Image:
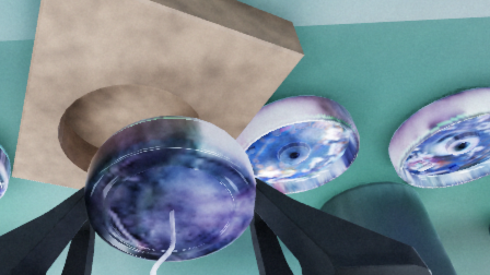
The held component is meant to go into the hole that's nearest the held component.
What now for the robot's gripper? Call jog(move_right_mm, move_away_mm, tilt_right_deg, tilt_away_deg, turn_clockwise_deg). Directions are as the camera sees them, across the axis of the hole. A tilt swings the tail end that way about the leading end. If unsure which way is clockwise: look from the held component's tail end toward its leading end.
jog(-15.7, 11.7, 1, 11, 0)
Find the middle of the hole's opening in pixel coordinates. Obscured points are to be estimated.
[131, 140]
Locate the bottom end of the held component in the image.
[169, 180]
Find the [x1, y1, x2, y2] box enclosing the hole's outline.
[57, 84, 204, 182]
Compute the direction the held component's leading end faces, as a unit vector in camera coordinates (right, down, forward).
[0.00, -0.69, 0.73]
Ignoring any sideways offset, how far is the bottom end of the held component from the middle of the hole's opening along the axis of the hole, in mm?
31.7 mm
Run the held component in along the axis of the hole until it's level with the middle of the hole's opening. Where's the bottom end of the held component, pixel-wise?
[166, 122]
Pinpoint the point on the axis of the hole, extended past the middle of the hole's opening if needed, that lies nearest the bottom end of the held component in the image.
[130, 197]
